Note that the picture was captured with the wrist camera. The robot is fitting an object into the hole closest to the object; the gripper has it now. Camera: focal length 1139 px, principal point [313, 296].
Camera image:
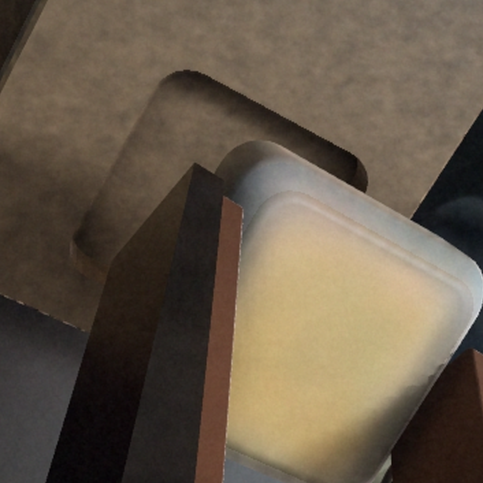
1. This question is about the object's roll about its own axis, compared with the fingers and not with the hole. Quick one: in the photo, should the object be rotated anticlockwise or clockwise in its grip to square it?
It should be rotated clockwise in its grip.
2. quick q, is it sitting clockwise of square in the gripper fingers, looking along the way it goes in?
no
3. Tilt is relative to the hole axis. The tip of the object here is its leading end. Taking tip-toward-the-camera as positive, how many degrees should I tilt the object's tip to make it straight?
4.8 degrees
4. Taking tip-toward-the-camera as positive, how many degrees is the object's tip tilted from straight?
-4.8 degrees
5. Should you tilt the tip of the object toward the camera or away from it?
toward
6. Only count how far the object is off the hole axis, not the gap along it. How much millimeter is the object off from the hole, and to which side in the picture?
5.3 mm to the right
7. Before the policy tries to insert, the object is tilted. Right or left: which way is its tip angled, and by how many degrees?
Left, 7.9 degrees
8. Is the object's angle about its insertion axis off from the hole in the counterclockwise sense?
No.
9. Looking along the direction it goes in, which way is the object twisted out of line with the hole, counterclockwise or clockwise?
It's twisted 2.2° clockwise out of line.
